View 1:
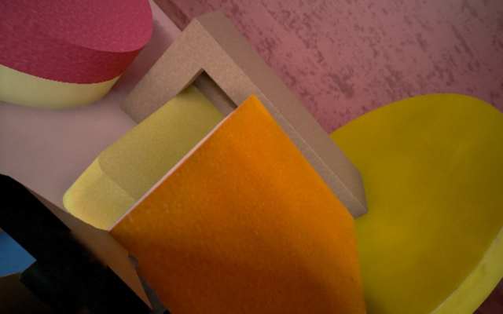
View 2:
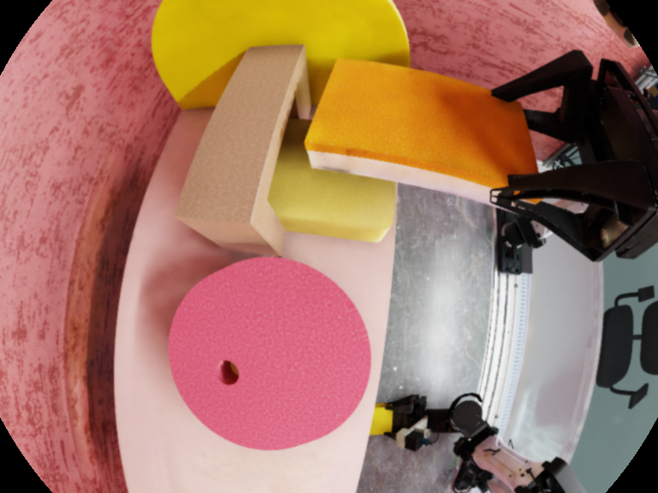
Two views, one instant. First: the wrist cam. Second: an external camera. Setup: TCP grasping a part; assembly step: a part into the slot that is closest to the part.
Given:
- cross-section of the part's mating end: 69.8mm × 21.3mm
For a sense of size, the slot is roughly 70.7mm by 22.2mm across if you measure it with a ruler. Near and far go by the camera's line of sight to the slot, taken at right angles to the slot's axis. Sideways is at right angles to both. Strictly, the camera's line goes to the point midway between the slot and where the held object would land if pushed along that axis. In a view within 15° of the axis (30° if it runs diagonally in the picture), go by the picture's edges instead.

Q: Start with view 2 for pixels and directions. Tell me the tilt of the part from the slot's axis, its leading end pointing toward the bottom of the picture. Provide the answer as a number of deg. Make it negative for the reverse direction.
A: -2

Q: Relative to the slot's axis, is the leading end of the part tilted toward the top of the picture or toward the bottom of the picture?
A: Up

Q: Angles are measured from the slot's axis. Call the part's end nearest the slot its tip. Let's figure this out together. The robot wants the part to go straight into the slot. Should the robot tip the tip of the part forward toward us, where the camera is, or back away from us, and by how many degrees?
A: Forward toward us, 6 degrees.

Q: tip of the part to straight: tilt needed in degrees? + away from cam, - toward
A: -6°
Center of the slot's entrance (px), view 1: (238, 136)
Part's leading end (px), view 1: (286, 171)
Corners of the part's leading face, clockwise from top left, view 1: (217, 123), (253, 93), (354, 217), (315, 238)
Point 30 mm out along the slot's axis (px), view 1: (221, 168)
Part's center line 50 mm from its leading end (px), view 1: (265, 243)
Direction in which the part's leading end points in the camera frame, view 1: [0.22, -0.39, 0.90]
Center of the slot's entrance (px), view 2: (285, 151)
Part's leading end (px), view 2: (324, 106)
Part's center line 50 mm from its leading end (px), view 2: (418, 121)
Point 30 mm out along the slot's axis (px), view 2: (339, 155)
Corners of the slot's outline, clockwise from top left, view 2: (295, 94), (299, 118), (276, 216), (267, 199)
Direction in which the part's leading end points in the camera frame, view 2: [-0.97, -0.20, 0.12]
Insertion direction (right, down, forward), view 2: [-0.99, -0.11, 0.04]
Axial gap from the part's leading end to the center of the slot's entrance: 19.6 mm
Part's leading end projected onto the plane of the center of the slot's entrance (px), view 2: (289, 104)
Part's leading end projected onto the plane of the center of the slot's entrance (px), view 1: (290, 149)
